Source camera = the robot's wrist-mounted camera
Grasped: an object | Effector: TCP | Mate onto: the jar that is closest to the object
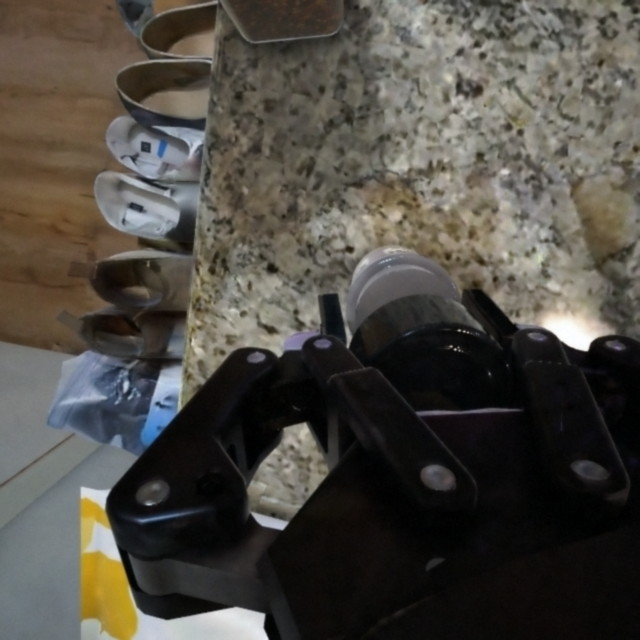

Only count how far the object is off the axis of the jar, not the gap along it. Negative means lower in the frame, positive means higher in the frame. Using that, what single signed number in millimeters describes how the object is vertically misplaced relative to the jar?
-7.3 mm
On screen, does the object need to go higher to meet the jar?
Yes
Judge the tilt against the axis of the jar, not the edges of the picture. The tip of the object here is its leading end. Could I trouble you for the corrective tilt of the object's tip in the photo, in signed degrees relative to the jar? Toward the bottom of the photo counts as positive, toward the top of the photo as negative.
+13°
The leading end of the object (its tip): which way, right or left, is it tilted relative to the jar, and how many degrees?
Left, 8°
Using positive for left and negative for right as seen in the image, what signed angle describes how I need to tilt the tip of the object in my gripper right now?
-8°
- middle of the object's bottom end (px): [416, 359]
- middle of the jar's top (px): [407, 321]
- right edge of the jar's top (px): [462, 322]
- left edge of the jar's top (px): [354, 320]
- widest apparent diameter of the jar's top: 108 px
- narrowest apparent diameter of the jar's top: 102 px
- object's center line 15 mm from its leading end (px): [428, 385]
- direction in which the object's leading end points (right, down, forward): [-0.05, -0.41, 0.91]
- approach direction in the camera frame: [0.10, -0.20, 0.97]
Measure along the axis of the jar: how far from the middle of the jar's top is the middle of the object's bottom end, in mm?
Hard to tell from nearly end-on: roughly 13 to 31 mm. A look from the side would settle it.
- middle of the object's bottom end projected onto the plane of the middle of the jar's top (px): [408, 340]
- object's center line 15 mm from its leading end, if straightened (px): [421, 374]
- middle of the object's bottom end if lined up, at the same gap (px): [414, 337]
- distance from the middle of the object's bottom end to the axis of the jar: 7.3 mm
